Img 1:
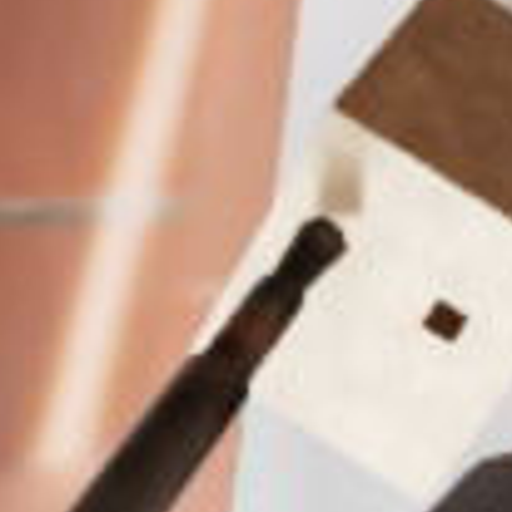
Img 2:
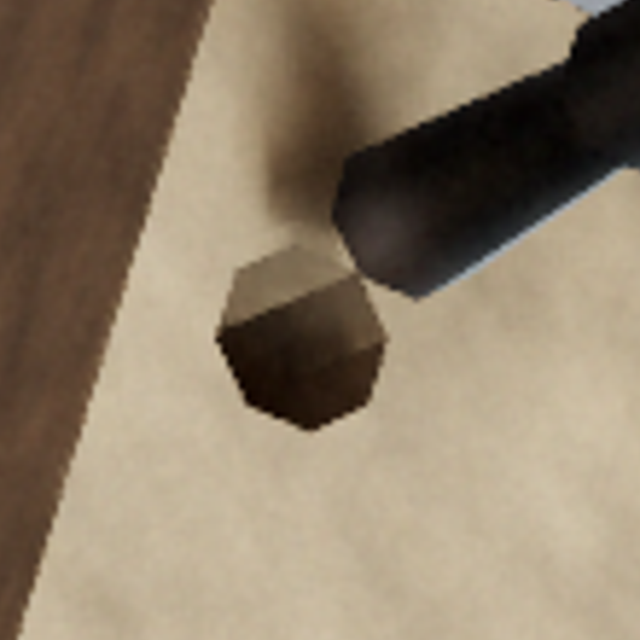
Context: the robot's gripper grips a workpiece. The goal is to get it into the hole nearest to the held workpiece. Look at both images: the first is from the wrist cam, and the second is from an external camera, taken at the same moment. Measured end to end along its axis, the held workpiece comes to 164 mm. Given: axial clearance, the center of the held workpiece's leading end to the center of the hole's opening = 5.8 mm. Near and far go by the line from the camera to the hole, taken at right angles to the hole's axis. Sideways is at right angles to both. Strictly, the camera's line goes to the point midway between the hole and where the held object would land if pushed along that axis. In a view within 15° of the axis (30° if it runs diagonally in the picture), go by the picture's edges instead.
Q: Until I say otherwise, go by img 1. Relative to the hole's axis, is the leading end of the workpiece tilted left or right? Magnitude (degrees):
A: Left, 0.5 degrees
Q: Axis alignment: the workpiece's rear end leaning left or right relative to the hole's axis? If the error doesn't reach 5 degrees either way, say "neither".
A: neither
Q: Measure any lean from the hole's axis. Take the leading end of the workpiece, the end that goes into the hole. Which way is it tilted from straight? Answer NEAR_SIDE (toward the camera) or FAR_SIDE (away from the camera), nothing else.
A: FAR_SIDE
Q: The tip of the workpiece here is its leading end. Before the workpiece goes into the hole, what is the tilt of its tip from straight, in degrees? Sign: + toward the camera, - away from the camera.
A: -5.2°
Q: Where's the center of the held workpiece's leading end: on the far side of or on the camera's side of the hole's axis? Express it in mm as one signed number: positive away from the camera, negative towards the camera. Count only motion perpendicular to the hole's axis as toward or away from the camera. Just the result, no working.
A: -3.9
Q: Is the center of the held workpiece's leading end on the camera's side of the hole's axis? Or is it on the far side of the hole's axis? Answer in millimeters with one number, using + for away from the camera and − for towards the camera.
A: -3.9
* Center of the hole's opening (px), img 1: [320, 242]
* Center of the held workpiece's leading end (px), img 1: [320, 239]
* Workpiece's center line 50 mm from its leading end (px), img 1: [206, 394]
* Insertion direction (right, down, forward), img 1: [0.38, -0.54, 0.75]
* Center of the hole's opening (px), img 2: [302, 337]
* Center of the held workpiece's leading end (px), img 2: [393, 224]
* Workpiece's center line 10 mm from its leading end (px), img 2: [515, 157]
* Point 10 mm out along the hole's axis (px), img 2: [411, 291]
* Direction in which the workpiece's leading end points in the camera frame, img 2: [-0.45, 0.24, 0.86]
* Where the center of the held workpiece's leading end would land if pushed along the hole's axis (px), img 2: [330, 252]
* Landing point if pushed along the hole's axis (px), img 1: [334, 221]
